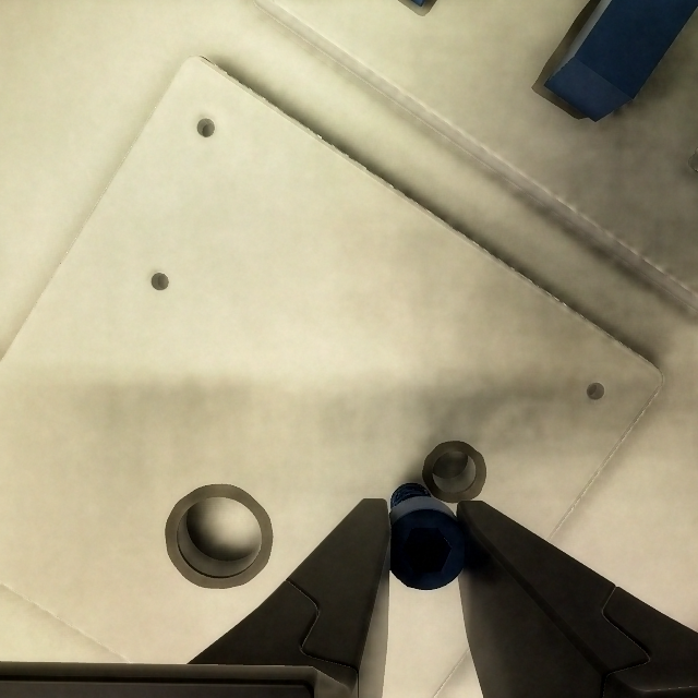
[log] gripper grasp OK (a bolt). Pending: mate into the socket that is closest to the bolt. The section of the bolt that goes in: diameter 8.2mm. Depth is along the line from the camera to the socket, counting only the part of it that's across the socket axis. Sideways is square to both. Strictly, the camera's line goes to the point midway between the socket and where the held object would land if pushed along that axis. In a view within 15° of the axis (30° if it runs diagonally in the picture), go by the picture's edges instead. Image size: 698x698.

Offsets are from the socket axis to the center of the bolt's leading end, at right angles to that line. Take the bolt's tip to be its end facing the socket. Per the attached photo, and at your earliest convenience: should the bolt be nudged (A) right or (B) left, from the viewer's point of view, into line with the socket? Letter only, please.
A
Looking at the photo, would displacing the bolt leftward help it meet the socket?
No
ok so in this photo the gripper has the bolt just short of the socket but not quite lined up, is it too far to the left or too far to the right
too far to the left
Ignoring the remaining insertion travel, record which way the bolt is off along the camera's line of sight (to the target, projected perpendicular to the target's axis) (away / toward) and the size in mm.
Away, 2 mm
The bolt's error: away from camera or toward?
Away from the camera.
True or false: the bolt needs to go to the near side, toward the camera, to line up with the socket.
True
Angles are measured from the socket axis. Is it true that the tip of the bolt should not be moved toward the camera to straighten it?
No
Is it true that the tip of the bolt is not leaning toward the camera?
Yes
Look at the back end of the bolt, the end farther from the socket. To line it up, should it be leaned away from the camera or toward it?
Away
